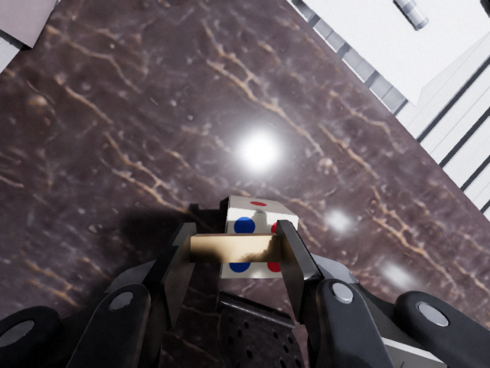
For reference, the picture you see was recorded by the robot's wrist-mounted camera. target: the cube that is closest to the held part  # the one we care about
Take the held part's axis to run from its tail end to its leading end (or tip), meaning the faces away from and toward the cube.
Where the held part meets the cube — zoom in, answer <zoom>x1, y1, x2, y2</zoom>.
<zoom>120, 110, 340, 330</zoom>
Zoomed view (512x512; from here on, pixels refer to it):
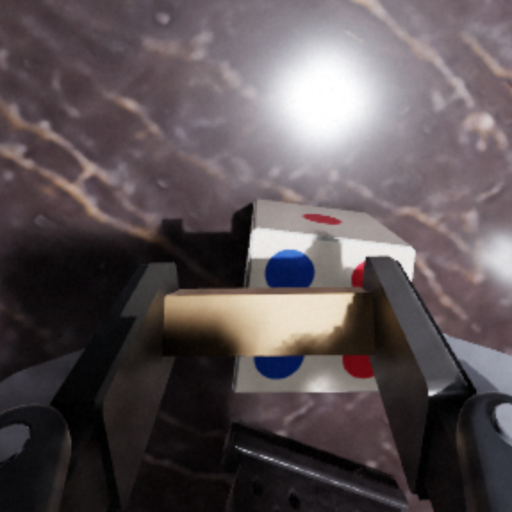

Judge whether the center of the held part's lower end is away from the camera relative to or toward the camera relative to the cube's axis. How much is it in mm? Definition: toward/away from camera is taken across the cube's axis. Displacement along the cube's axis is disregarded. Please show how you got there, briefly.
Leading end at x=269, y=314, cube at x=325, y=317
Gap along the axis ≈ 25.7 mm
Pushed straight on, it lands at x=267, y=275
Its miss has a component of 54.8 px toward the camera
Scale that way ≈ 2.97 px/mm
Offset = 54.8 / 2.97 = 18.5 mm
=> 18.5 mm toward

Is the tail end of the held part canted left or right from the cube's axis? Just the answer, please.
Right

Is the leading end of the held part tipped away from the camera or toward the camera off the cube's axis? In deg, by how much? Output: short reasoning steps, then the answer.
Leading end at x=269, y=314
10 mm back along its center line: x=270, y=321
If it were straight, that would be at x=270, y=336
The difference has a component of 12.9 px toward the camera
At about 4.27 px/mm, that's 12.9 / 4.27 = 3.0 mm
Its tail end leans asin(3.0 / 10) = 17° that way, so its leading end points away from the camera
=> 17° away

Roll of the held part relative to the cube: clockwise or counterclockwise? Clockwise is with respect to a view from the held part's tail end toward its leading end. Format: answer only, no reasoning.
Counterclockwise

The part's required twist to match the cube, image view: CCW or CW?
CW

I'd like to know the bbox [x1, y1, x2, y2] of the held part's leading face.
[170, 286, 362, 343]

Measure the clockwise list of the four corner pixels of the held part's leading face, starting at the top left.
x=174, y=288, x=360, y=286, x=362, y=339, x=170, y=343

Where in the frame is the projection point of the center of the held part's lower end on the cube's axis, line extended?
x=343, y=366
